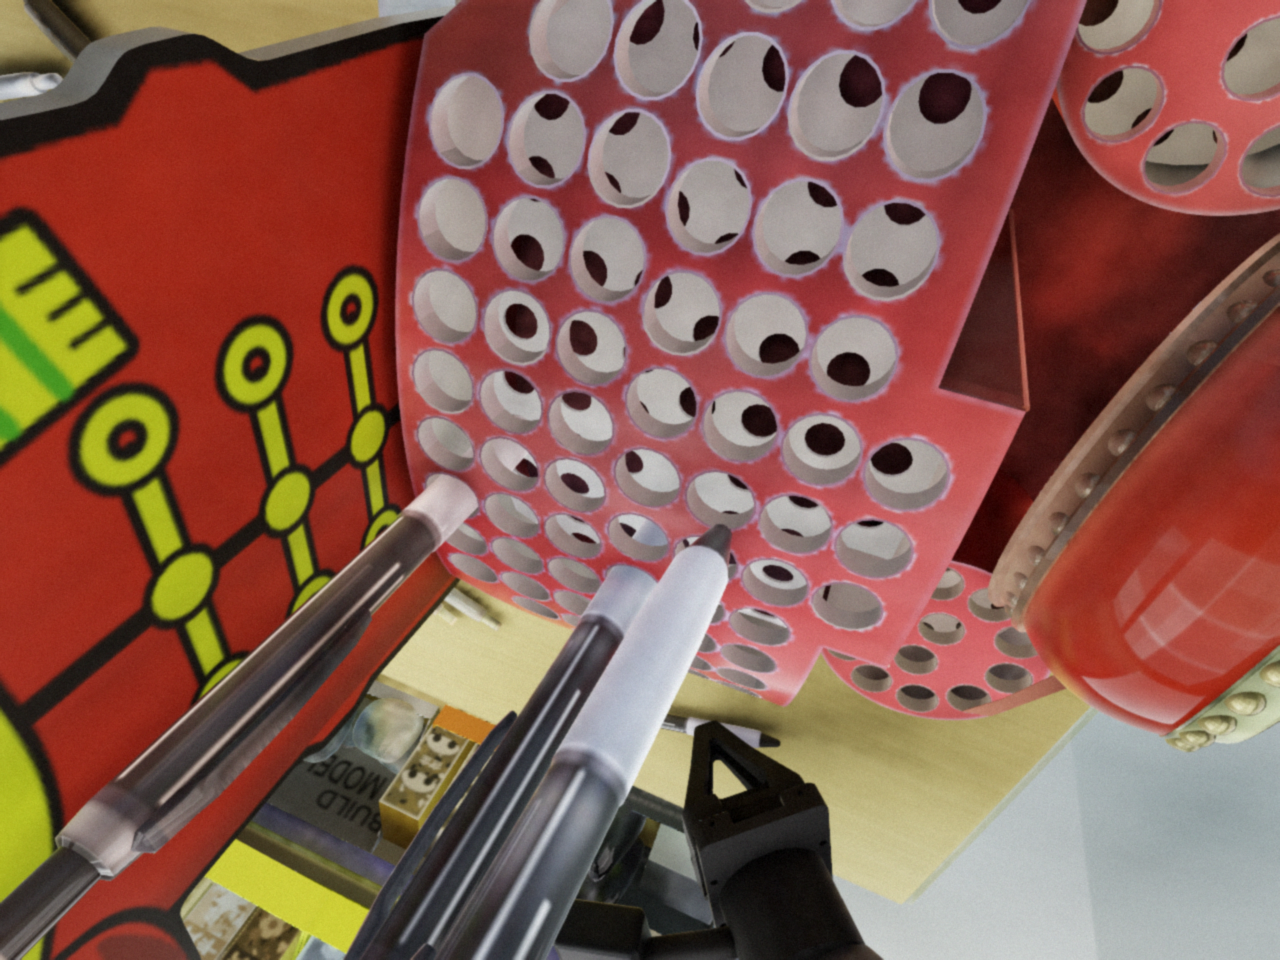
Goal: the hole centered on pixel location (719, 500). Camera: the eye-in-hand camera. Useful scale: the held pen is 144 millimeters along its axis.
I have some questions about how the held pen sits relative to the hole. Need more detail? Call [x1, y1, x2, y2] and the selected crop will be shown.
[610, 410, 840, 640]
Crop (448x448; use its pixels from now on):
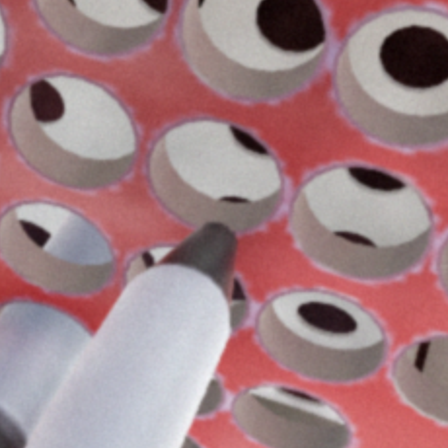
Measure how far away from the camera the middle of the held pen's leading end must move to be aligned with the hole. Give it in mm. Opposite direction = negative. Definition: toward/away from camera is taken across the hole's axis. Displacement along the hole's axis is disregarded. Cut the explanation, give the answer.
-4.3
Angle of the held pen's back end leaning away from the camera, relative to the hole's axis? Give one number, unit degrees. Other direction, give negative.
-2
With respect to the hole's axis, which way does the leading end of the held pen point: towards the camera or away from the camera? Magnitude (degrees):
2 deg away
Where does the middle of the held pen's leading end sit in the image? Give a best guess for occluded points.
(220, 232)
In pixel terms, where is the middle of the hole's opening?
(213, 176)
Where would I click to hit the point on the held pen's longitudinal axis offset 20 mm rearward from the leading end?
(151, 360)
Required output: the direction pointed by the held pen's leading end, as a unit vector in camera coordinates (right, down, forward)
[0.38, -0.50, 0.78]
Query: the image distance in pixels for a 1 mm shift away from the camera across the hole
8.1
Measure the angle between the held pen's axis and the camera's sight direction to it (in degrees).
39
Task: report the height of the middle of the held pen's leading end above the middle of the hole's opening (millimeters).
2.2
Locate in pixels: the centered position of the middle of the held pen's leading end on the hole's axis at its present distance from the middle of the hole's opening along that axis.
(207, 189)
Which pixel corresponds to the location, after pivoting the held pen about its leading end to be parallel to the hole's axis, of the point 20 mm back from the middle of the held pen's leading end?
(160, 372)
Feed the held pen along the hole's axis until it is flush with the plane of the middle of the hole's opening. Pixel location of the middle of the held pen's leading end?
(226, 219)
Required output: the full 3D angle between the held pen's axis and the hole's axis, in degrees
4
